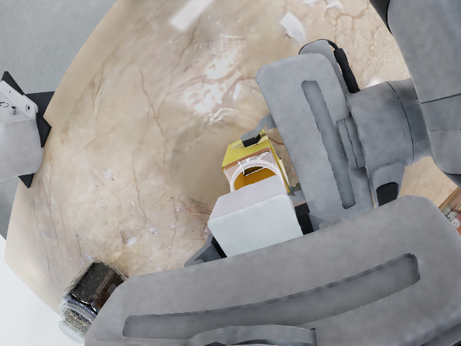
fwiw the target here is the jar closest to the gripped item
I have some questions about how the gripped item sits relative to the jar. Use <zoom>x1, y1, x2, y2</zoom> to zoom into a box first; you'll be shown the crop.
<zoom>210, 130, 360, 280</zoom>
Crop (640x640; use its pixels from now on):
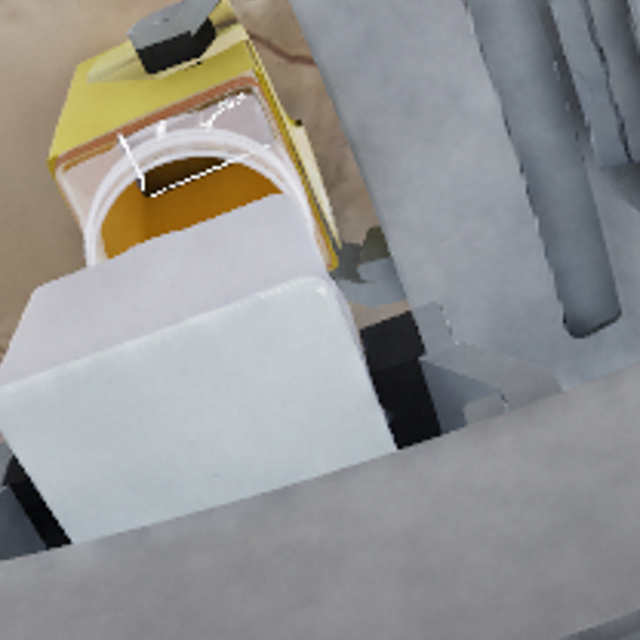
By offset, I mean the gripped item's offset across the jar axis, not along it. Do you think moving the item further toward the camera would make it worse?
No
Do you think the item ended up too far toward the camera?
No
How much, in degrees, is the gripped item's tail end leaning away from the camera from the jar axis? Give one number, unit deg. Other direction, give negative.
4
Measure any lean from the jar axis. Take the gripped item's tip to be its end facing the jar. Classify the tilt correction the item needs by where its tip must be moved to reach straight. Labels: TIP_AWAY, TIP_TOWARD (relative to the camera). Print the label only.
TIP_AWAY
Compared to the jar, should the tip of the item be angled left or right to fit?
Left.
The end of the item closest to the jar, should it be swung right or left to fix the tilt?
It should be swung left.
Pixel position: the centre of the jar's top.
(201, 258)
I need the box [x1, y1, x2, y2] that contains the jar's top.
[89, 150, 312, 356]
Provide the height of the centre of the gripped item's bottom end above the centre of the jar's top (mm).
34.3 mm
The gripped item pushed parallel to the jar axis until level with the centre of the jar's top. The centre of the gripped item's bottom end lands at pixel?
(201, 278)
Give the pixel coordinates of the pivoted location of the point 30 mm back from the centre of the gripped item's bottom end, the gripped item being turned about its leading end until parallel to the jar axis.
(219, 446)
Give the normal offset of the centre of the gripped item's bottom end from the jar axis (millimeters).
4.6 mm
